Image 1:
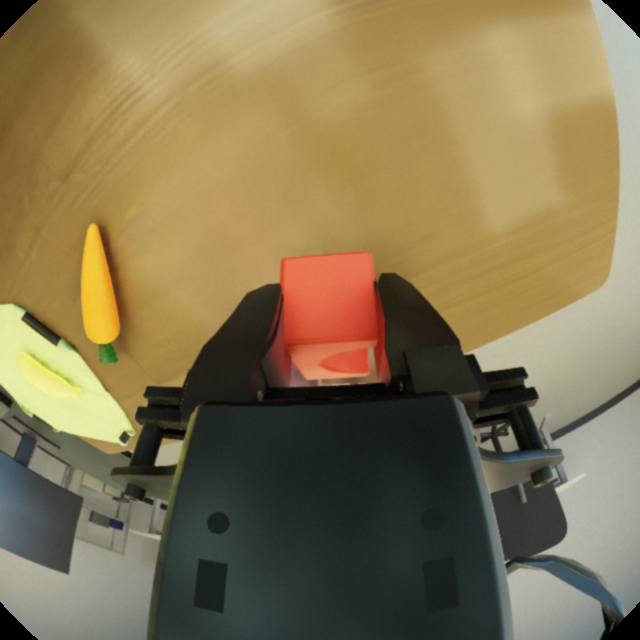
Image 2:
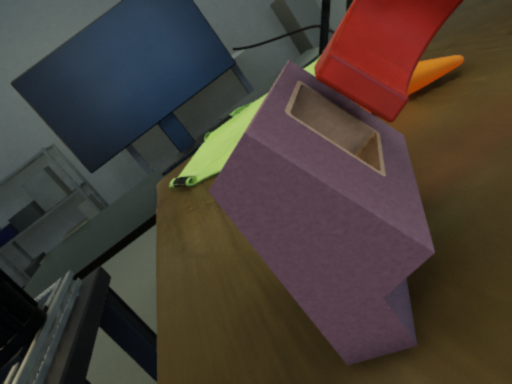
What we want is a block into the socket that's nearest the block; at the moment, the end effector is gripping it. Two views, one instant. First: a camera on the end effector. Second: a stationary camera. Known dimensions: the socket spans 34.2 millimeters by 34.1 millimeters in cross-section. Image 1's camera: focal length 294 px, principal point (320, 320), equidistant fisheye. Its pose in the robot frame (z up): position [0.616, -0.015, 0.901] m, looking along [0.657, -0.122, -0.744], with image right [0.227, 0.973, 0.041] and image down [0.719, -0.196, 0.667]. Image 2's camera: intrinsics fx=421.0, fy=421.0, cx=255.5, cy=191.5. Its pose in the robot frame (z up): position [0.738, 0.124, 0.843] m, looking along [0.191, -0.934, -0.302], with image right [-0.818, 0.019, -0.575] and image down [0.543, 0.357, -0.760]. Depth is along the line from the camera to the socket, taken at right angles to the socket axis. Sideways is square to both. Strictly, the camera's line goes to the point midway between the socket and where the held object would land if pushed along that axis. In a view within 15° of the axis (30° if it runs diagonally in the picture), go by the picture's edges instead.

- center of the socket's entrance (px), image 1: (354, 351)
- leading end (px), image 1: (335, 348)
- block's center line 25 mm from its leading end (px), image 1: (332, 331)
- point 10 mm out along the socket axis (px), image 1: (357, 344)
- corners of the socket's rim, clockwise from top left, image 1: (319, 320), (382, 320), (389, 382), (321, 384)
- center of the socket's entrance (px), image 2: (337, 124)
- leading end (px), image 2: (349, 94)
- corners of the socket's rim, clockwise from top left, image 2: (301, 83), (376, 132), (381, 172), (289, 113)
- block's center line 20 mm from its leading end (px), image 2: (382, 42)
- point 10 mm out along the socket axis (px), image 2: (355, 100)
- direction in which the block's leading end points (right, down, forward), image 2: [-0.48, 0.79, 0.39]
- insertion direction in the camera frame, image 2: [-0.49, 0.70, 0.52]
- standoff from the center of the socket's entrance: 0.0079 m
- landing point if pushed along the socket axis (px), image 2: (336, 112)
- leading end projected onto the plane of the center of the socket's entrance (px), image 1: (333, 353)
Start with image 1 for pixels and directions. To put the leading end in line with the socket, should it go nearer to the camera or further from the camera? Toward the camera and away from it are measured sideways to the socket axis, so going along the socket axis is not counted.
further
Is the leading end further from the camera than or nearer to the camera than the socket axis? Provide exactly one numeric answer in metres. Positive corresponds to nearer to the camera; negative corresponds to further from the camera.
+0.0053
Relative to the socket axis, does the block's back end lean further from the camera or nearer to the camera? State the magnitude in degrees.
6° nearer
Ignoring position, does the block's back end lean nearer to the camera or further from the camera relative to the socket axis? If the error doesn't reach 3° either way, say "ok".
nearer
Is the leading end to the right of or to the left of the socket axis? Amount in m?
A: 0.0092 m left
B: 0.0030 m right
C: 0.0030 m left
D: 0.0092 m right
A
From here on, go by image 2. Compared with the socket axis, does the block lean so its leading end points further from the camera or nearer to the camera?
nearer
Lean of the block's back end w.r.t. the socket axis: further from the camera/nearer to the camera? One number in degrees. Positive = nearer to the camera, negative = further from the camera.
-8
